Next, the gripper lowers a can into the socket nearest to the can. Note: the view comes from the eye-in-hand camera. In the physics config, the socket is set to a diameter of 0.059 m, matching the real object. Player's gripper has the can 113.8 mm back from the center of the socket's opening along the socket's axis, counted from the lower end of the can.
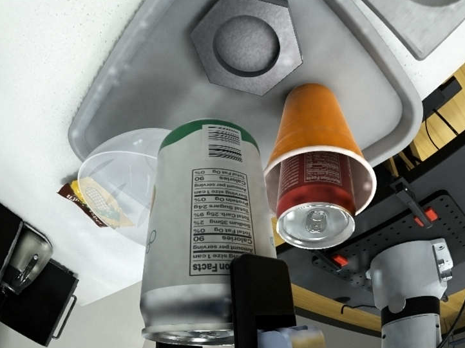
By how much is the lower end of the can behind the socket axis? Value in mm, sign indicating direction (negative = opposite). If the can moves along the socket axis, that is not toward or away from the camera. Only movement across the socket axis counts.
17.9

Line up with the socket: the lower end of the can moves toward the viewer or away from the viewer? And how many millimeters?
Toward, 17.9 mm

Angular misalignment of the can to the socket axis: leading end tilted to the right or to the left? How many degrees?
Left, 14°

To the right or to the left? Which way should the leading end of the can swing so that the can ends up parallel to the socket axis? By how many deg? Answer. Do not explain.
Right, 14°
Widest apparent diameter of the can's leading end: 81 px
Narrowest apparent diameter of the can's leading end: 57 px
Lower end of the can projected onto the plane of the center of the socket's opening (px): (237, 64)
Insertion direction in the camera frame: [0.24, -0.63, 0.74]
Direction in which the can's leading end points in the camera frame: [0.00, -0.68, 0.73]
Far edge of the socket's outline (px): (236, 75)
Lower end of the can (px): (208, 147)
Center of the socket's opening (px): (245, 47)
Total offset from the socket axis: 18.0 mm
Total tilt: 14°
